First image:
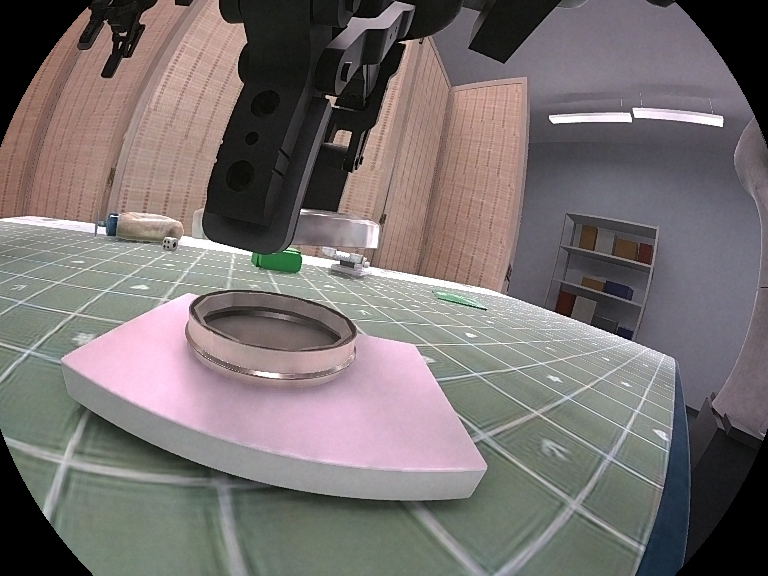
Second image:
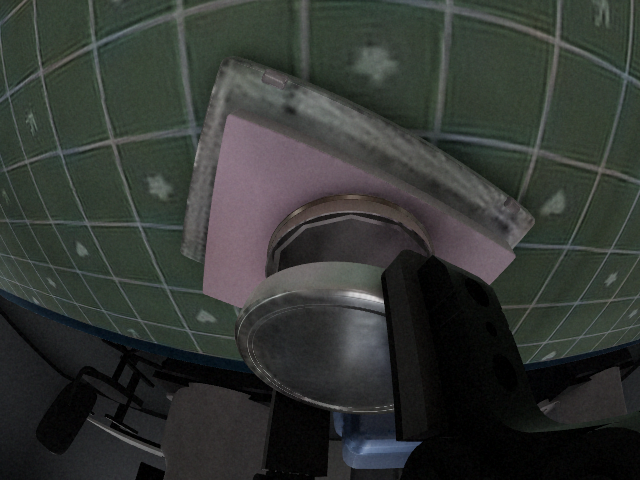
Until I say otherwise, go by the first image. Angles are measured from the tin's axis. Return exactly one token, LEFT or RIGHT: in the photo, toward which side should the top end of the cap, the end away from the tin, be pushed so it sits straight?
RIGHT
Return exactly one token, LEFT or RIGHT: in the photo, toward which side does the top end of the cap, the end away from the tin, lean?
LEFT
